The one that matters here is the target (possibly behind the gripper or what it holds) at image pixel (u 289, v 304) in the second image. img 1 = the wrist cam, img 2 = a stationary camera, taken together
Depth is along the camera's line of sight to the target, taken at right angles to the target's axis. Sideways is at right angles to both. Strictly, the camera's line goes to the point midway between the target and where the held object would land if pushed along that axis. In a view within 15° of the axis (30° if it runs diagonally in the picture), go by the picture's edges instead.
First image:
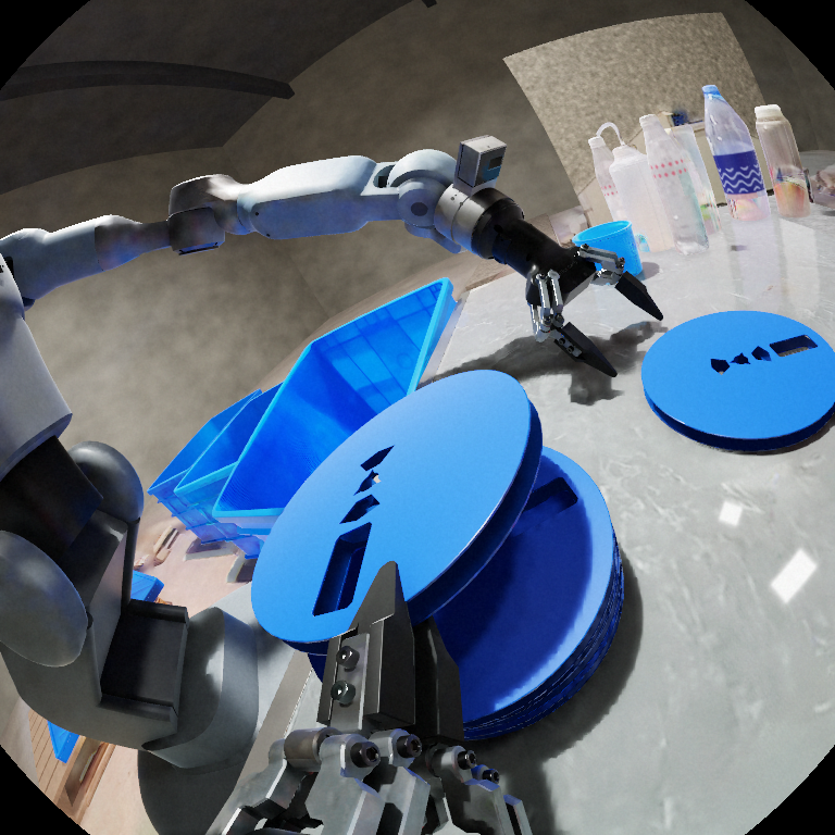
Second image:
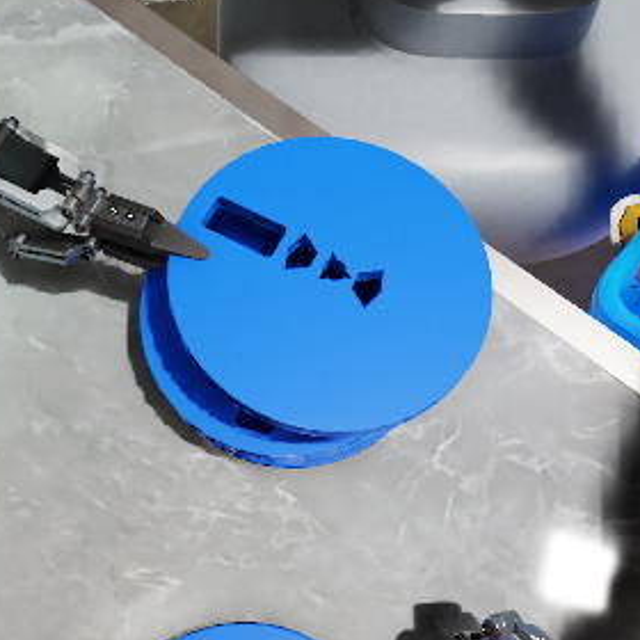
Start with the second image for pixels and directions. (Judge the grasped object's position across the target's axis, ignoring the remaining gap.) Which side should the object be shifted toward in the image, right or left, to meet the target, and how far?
Left, 25 mm
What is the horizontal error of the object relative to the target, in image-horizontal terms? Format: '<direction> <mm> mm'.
right 25 mm
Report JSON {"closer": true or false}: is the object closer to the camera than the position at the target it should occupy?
{"closer": false}
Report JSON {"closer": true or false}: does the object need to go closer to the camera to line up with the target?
{"closer": true}
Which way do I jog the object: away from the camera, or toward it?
toward
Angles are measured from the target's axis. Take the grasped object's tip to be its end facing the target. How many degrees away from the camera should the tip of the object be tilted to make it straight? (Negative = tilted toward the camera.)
5°
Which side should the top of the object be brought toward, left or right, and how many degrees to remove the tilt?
Left, 7°
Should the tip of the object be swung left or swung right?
It should be swung right.
